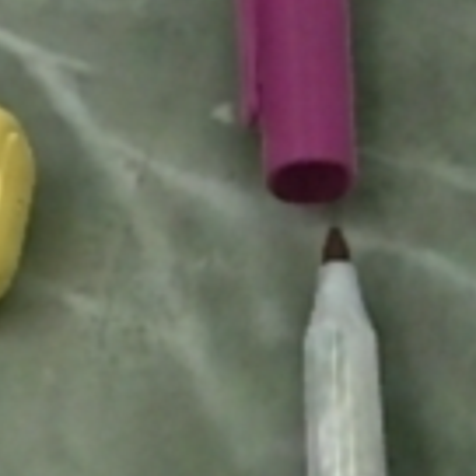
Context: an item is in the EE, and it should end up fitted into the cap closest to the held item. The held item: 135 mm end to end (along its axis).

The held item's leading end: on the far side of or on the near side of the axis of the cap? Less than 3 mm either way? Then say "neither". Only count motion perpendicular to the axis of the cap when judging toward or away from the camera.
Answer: Near side

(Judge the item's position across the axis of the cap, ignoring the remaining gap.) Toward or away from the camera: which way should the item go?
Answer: Away from the camera

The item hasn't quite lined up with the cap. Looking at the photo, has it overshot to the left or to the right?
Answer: It has overshot to the right.

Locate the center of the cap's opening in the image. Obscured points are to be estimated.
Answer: (310, 183)

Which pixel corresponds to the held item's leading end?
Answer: (334, 227)

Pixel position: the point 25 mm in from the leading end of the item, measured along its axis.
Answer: (344, 432)

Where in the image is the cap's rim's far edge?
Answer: (312, 203)

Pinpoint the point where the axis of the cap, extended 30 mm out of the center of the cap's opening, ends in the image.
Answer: (324, 424)

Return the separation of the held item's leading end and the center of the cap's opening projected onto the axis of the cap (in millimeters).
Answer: 8 mm

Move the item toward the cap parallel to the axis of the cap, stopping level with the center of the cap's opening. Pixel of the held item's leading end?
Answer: (330, 160)
